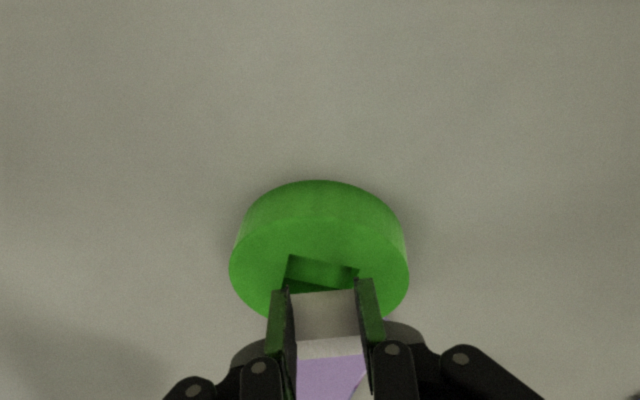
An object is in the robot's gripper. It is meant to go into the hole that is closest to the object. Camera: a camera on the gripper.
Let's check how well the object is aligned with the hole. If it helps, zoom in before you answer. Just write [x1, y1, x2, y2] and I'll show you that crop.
[250, 200, 410, 360]
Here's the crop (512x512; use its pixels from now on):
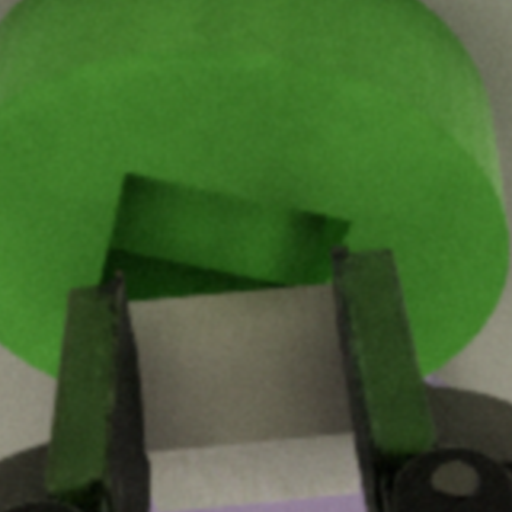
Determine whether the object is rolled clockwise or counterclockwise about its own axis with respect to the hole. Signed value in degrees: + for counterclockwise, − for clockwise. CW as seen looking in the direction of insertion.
+16.0
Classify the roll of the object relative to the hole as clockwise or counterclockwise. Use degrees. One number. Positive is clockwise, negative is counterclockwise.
-16.0
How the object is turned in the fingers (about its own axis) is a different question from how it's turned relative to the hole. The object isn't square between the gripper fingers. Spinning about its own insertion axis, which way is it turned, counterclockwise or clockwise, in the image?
clockwise
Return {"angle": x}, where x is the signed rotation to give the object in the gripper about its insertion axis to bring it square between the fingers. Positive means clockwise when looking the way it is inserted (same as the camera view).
{"angle": -2.8}
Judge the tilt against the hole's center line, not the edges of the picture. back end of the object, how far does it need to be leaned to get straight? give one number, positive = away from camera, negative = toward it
-12.7°
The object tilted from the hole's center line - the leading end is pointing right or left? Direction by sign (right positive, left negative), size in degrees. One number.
-9.1
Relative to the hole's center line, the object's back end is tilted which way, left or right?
right
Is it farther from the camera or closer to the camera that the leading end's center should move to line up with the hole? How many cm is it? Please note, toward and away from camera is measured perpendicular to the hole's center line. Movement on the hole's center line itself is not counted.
0.24 cm farther
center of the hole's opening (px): (217, 266)
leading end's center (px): (237, 331)
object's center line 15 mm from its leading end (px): (248, 435)
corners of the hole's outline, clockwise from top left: (126, 172), (360, 223), (296, 348), (86, 305)
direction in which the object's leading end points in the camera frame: [-0.09, -0.79, 0.60]
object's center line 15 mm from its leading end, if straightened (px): (231, 424)
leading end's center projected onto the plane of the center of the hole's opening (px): (242, 258)
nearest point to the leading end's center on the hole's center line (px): (211, 339)
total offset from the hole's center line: 0.45 cm
